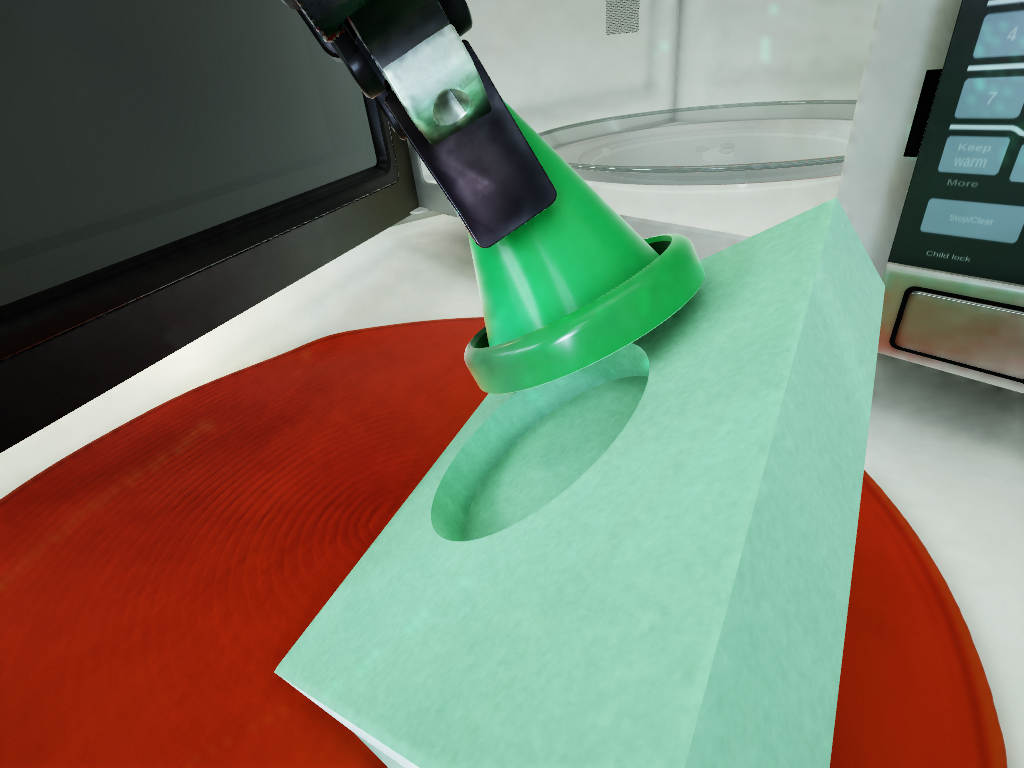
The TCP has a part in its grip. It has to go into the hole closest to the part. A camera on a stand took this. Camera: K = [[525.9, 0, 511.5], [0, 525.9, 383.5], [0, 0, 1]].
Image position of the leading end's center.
(585, 327)
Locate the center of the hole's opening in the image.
(532, 431)
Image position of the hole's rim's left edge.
(430, 513)
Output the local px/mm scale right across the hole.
3.7
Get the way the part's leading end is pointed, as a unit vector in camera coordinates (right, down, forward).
[0.48, 0.84, 0.26]
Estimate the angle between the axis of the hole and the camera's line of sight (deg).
68
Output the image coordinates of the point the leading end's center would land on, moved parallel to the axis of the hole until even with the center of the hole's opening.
(603, 350)
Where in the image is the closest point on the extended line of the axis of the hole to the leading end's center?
(511, 407)
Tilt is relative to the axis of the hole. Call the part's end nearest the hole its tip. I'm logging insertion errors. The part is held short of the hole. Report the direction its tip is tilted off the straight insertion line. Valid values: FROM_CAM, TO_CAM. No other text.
TO_CAM
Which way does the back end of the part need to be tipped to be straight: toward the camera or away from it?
The back end needs to be tipped toward the camera.
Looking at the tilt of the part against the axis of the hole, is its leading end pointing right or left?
left
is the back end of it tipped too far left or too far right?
right
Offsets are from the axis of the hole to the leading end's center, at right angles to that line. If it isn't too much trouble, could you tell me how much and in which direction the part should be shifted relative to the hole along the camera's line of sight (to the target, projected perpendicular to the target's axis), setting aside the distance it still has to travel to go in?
14.1 mm toward the camera
